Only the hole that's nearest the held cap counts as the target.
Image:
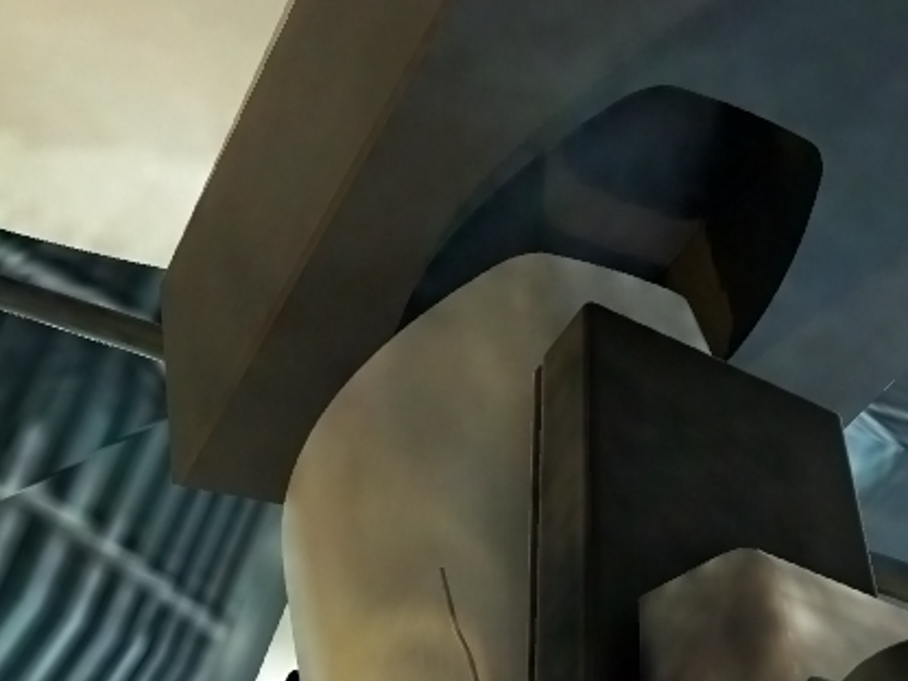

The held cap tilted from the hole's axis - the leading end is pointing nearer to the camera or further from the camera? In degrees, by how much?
nearer, 0.7 degrees
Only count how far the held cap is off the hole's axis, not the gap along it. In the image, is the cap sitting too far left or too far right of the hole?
Left
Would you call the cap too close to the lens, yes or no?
No
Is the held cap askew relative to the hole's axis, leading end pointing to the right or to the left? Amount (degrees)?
left, 0.2 degrees
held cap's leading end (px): [474, 452]
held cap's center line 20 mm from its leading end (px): [523, 645]
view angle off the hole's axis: 46.9 degrees
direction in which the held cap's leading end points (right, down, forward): [-0.18, -0.77, 0.61]
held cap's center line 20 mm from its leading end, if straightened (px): [521, 644]
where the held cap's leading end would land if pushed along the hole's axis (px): [453, 370]
